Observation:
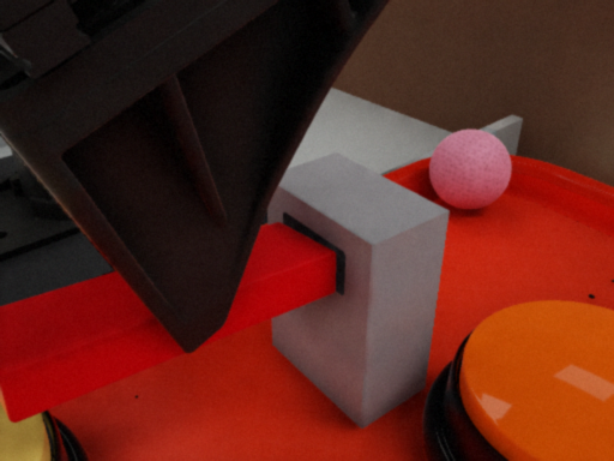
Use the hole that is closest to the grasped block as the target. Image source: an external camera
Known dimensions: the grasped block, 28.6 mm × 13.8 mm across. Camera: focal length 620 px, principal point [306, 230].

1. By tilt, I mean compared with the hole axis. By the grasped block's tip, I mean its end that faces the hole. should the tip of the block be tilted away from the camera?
no
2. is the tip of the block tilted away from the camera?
yes
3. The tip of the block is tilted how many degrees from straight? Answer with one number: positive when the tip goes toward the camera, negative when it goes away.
-3°
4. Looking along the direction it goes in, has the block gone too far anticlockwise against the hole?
Yes
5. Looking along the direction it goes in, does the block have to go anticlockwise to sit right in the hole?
No
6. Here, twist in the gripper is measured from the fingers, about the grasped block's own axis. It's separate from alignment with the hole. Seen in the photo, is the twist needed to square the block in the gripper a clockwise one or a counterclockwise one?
It's a clockwise twist.
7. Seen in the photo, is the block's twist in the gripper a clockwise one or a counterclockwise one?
It's a counterclockwise twist.
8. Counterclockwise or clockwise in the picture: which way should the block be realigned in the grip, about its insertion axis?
clockwise
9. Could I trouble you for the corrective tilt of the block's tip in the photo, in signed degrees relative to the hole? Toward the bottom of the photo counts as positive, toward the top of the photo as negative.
-3°
